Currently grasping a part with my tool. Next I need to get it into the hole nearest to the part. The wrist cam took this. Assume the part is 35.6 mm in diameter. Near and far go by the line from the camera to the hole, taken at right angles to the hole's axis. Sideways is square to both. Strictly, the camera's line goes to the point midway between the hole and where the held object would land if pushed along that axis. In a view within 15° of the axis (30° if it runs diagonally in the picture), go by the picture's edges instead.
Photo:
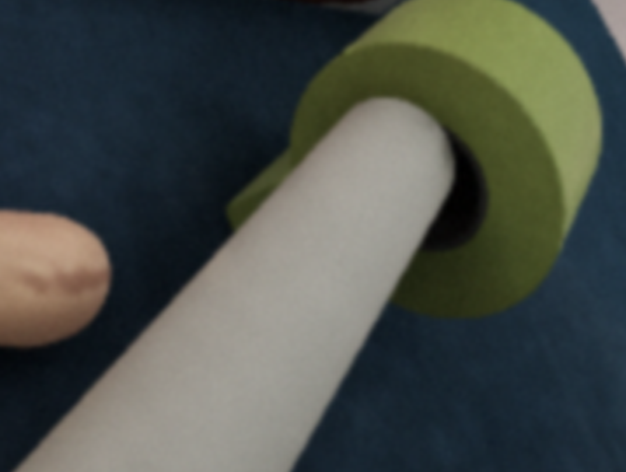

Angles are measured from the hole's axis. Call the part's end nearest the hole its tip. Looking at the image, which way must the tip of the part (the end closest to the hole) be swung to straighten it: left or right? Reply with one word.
right
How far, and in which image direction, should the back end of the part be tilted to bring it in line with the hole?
2° to the left
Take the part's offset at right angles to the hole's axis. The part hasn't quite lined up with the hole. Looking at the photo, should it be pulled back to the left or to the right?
It should be pulled back to the right.
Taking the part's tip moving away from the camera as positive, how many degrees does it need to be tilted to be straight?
-5°
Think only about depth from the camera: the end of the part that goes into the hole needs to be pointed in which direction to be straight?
Toward the camera
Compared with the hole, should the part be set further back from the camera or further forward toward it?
Further back
